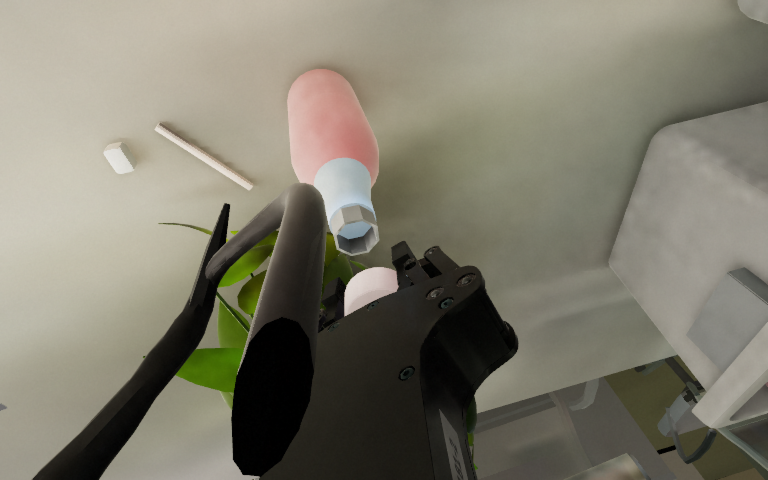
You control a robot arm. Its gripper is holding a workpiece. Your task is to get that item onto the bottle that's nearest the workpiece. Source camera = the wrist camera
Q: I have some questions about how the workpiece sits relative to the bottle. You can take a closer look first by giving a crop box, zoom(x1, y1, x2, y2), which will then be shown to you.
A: zoom(250, 170, 430, 350)
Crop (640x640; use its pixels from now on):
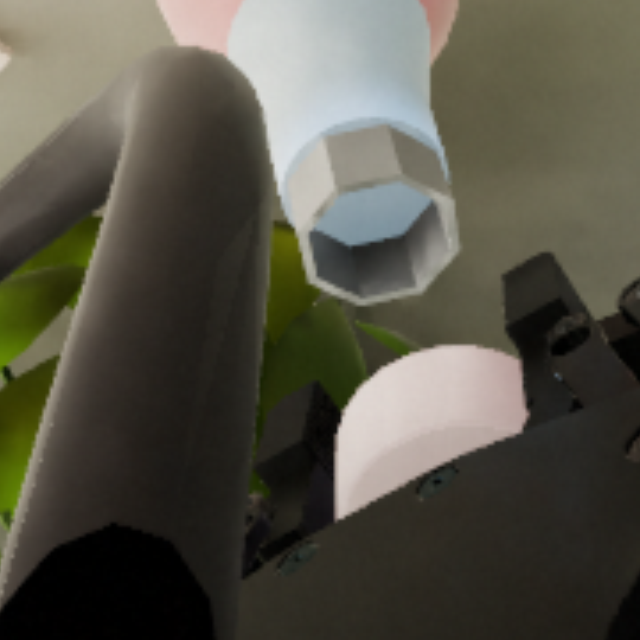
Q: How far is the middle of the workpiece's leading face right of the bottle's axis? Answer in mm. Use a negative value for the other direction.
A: +2.4
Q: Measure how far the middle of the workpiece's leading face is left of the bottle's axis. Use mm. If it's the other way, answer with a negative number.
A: -2.4
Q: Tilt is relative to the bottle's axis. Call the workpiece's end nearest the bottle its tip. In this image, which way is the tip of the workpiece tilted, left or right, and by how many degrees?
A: Right, 5 degrees
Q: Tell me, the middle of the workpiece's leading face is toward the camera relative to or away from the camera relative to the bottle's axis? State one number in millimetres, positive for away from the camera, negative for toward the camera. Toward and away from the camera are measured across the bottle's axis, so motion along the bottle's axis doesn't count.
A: +4.7
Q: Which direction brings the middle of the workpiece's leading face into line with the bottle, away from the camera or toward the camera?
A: toward
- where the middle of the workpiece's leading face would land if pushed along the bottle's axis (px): [402, 261]
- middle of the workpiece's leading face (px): [453, 445]
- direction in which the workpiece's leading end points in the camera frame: [-0.09, -0.46, 0.89]
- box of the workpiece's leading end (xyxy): [336, 345, 569, 538]
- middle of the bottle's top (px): [380, 242]
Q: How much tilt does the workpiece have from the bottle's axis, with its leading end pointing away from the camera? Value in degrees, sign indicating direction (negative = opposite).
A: +13
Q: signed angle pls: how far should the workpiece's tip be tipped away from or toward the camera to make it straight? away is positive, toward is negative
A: -13°
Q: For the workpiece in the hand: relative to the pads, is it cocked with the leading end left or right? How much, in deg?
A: Hard to tell from this view: probably between 33° left and 22° right. A closer look or another angle would help.
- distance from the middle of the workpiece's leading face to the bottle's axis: 5.3 mm
